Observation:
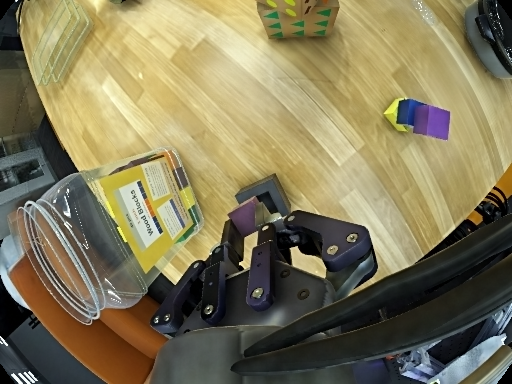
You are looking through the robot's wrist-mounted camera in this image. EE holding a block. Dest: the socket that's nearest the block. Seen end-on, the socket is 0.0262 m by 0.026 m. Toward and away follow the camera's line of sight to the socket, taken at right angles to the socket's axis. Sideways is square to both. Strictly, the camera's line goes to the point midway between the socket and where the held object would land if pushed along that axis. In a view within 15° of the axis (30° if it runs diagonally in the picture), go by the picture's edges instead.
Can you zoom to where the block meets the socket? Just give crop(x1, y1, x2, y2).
crop(210, 140, 310, 240)
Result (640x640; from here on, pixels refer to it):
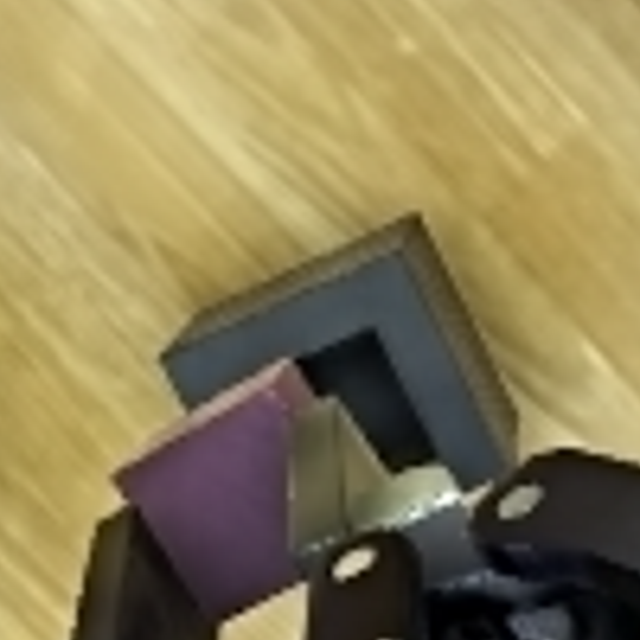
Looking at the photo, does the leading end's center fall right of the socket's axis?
no
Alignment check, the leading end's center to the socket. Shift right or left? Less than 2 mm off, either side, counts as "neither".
right
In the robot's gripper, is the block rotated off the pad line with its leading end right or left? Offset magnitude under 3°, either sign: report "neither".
neither
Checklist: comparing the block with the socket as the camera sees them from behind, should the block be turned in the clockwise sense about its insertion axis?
Yes
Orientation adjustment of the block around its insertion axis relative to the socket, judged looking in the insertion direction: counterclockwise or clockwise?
clockwise
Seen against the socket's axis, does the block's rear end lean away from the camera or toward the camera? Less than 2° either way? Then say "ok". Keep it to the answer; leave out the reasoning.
toward
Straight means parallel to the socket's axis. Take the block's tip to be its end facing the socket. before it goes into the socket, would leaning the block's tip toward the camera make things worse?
no
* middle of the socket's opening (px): (338, 422)
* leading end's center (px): (261, 467)
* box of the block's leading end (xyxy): [147, 354, 376, 575]
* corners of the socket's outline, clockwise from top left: (236, 385), (372, 326), (440, 459), (306, 513)
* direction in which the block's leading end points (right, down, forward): [0.10, -0.14, 0.99]
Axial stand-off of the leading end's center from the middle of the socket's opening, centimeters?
Hard to tell from this far: probably 1.50 to 3.90 cm. A closer look would settle it.
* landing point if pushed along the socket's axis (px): (298, 399)
